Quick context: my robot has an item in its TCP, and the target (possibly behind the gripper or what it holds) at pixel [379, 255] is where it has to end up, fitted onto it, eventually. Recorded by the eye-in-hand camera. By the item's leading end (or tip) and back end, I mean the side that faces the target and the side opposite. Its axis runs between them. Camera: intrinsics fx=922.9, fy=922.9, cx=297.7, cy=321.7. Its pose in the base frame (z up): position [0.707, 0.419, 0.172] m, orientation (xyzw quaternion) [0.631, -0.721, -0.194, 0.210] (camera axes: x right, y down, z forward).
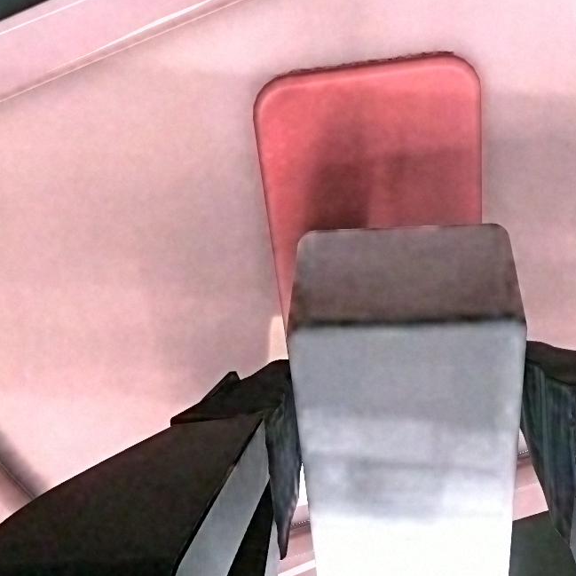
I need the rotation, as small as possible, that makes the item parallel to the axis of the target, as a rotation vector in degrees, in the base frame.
[8, 4, 0]
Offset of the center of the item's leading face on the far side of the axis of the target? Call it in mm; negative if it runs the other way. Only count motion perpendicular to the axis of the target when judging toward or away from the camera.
7
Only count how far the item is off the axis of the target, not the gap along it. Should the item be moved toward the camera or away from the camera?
toward the camera
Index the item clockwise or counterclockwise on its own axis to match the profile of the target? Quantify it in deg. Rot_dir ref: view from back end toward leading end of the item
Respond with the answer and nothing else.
counterclockwise, 1°
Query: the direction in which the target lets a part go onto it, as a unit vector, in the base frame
[0.00, 0.00, -1.00]
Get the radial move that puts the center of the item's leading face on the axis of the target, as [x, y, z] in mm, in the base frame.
[7.6, -0.6, 0.0]
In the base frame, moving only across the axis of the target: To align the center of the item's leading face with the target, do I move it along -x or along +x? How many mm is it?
+x, 8 mm
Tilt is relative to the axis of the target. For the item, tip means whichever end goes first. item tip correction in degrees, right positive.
-8
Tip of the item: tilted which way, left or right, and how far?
8° to the right
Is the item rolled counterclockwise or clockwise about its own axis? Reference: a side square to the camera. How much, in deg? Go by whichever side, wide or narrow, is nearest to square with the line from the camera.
0°
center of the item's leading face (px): (406, 397)
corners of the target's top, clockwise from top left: (245, 83), (483, 52), (485, 392), (295, 416)
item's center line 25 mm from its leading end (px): (410, 509)
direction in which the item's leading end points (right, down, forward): [0.07, -0.62, 0.78]
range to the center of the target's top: 18.8 cm
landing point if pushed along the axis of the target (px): (378, 287)
